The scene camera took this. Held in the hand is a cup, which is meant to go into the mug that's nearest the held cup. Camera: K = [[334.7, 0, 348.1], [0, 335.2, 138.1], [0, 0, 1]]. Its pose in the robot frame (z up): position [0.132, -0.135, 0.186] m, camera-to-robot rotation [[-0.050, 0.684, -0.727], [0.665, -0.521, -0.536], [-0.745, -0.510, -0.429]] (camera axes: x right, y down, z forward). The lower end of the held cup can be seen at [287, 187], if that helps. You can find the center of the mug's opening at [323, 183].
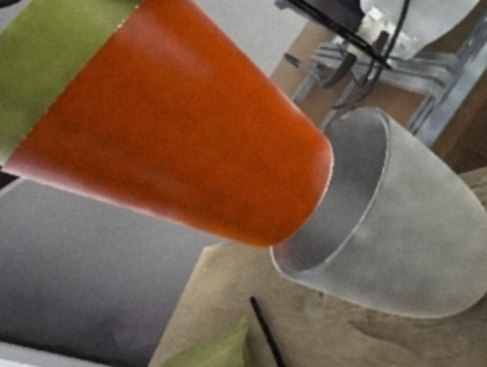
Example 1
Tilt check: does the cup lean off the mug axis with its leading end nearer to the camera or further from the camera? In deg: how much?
10° further
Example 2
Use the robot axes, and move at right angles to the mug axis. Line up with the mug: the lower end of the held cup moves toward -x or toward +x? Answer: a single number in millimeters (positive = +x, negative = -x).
-8.8
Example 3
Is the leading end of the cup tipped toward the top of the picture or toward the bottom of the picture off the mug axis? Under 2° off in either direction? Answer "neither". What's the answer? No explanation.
Down
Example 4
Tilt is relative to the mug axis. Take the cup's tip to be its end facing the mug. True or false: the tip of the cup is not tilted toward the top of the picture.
True
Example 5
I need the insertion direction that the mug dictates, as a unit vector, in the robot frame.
[0.00, 0.00, -1.00]
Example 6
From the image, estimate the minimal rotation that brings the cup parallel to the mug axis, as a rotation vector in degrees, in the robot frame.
[9, -4, 0]
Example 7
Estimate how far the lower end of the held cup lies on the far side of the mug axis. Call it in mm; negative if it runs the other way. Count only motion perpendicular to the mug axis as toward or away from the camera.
-2.2
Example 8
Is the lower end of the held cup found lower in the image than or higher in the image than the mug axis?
Lower
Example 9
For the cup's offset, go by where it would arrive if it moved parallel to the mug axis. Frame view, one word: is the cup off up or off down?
down
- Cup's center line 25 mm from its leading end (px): [245, 160]
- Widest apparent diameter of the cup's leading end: 129 px
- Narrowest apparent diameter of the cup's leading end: 65 px
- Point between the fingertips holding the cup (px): [104, 94]
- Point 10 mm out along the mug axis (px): [308, 174]
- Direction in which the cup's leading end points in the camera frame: [0.63, 0.54, 0.56]
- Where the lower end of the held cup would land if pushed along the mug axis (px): [315, 202]
